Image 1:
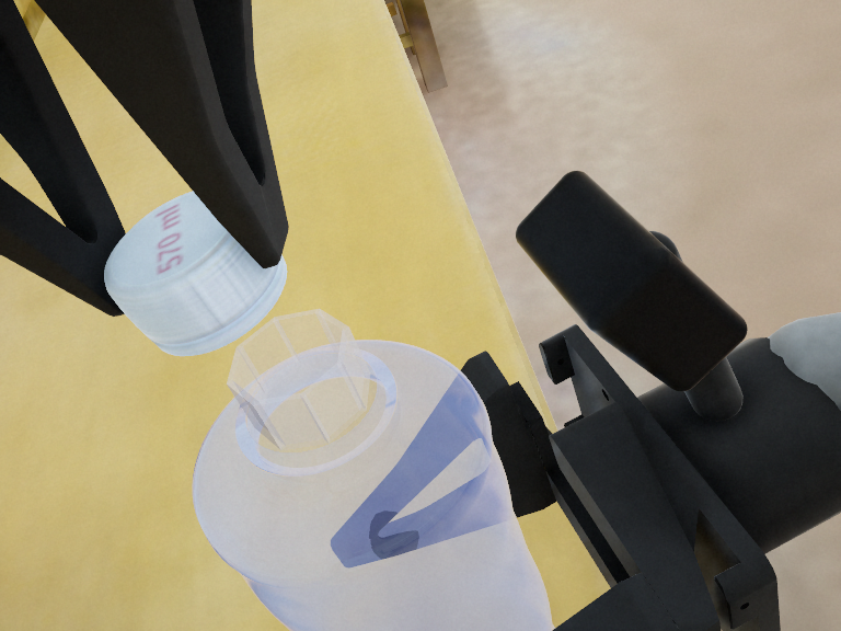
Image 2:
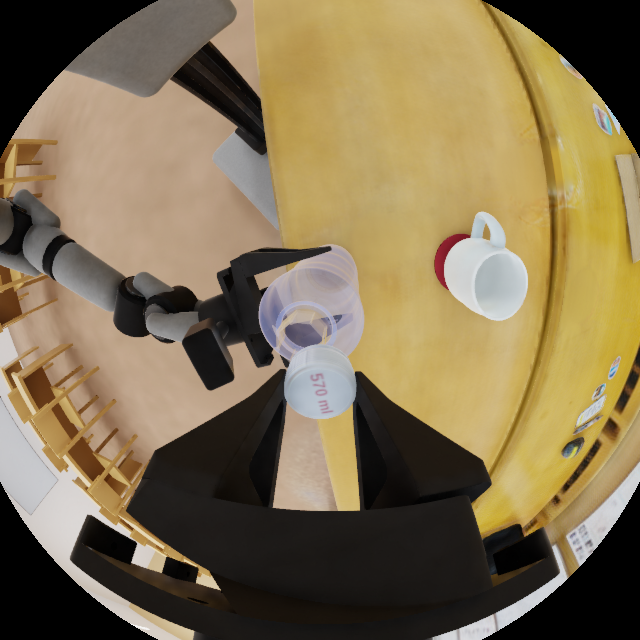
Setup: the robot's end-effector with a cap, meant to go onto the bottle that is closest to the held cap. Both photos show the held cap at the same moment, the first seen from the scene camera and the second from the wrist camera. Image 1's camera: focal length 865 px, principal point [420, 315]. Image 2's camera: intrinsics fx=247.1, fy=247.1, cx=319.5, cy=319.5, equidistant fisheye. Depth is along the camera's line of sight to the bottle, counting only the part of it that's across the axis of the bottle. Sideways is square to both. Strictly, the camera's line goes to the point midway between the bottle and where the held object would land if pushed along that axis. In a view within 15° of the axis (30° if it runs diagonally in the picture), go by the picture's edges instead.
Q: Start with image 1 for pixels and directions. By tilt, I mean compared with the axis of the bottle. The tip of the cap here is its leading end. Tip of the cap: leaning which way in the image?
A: Right

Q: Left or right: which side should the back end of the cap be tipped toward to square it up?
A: Right

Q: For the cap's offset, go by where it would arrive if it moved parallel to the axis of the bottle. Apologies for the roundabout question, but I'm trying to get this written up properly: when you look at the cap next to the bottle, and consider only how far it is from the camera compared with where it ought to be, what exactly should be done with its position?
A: Move it closer to the camera

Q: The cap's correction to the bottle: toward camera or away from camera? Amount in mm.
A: Toward camera, 14.3 mm.
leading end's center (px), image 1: [220, 300]
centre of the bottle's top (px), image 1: [287, 354]
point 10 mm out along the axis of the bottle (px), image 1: [269, 321]
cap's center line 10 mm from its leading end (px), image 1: [195, 266]
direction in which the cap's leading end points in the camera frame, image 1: [0.37, 0.68, 0.64]
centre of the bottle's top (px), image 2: [300, 343]
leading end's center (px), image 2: [320, 371]
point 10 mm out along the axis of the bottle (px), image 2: [296, 352]
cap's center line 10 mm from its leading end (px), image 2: [320, 383]
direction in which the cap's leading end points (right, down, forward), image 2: [0.01, -0.37, 0.93]
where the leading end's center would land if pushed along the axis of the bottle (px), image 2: [322, 361]
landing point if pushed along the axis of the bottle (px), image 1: [240, 333]
